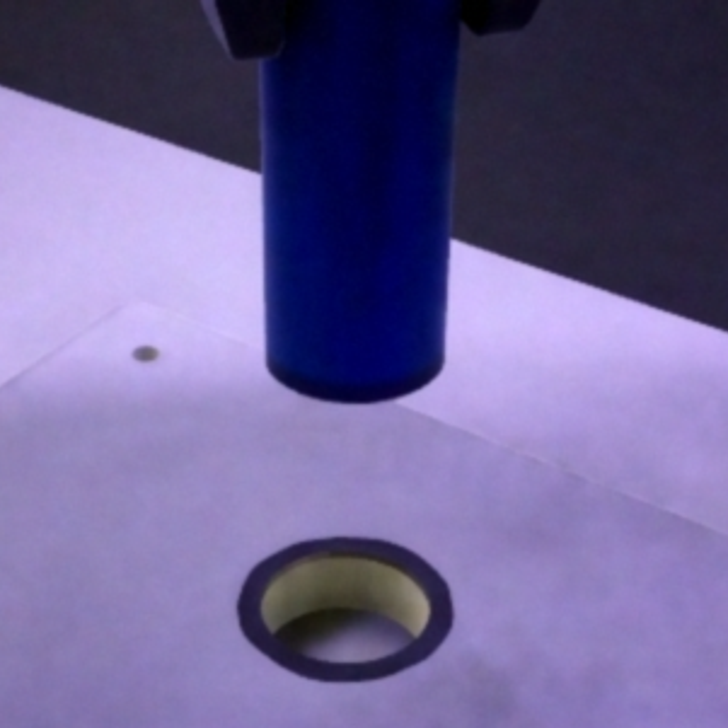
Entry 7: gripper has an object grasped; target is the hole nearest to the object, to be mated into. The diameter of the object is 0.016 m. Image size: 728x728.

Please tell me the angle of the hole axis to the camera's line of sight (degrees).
48.4°

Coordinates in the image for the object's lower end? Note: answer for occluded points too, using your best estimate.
(354, 362)

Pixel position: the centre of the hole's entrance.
(345, 604)

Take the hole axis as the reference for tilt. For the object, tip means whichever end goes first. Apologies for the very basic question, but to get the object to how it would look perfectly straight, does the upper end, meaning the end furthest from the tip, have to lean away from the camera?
No

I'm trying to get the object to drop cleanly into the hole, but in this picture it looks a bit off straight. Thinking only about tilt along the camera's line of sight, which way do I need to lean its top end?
Toward the camera

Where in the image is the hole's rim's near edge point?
(343, 663)

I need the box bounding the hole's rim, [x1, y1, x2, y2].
[260, 550, 429, 663]

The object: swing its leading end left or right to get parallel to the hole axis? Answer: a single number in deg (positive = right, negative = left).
-0.5

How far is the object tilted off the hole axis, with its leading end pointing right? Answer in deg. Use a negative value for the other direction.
0.5

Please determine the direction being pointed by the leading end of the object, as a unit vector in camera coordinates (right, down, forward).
[0.03, 0.82, 0.58]

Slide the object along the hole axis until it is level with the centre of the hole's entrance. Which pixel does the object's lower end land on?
(348, 615)

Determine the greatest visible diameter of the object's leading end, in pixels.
179 px

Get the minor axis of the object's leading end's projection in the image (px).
85 px

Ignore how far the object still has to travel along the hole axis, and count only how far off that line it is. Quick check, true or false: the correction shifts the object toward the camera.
False

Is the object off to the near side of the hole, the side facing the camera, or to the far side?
near

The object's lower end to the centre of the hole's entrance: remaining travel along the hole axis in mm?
30.4 mm

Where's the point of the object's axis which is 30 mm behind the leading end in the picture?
(359, 29)

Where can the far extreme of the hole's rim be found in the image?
(346, 550)
